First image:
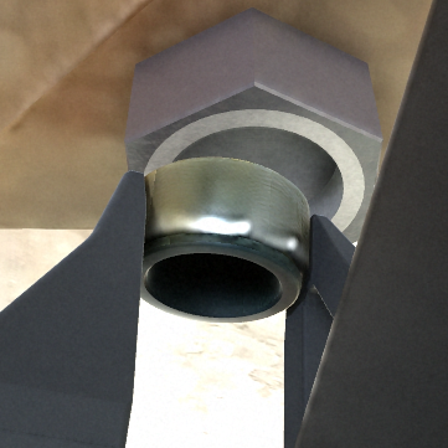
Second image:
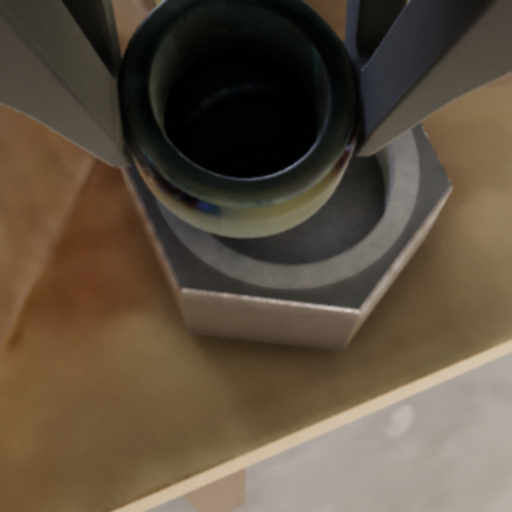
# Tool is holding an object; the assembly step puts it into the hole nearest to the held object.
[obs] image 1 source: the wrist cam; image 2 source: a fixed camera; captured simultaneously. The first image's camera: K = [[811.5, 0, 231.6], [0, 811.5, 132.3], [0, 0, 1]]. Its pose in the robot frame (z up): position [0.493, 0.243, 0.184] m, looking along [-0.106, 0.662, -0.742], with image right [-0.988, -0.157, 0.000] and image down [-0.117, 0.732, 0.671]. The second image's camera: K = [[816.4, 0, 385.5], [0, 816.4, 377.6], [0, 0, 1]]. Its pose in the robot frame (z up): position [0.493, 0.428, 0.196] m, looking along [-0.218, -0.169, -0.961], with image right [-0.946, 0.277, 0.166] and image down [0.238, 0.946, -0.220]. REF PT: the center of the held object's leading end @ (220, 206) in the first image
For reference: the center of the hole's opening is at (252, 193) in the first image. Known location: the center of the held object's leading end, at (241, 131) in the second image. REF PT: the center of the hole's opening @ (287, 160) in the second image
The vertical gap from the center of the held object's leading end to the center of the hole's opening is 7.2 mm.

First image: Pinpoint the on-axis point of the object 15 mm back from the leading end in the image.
(214, 273)
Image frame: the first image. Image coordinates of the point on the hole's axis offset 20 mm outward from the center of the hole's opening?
(254, 269)
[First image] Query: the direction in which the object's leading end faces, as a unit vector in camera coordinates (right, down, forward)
[0.07, -0.79, 0.61]
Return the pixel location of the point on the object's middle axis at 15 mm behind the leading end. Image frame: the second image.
(241, 97)
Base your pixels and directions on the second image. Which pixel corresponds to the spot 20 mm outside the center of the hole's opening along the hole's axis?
(293, 96)
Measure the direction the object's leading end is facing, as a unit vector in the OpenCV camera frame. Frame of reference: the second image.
[-0.17, 0.03, 0.98]
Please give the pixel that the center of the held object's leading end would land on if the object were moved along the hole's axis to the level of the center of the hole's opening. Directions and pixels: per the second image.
(242, 152)
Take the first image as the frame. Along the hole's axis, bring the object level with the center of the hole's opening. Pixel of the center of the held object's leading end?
(221, 180)
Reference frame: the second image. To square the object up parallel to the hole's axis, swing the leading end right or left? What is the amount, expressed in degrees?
Right, 1 deg
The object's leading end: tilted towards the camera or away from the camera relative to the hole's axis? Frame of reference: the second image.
Away
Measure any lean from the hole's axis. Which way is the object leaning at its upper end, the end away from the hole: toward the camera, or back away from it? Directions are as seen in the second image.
Toward the camera
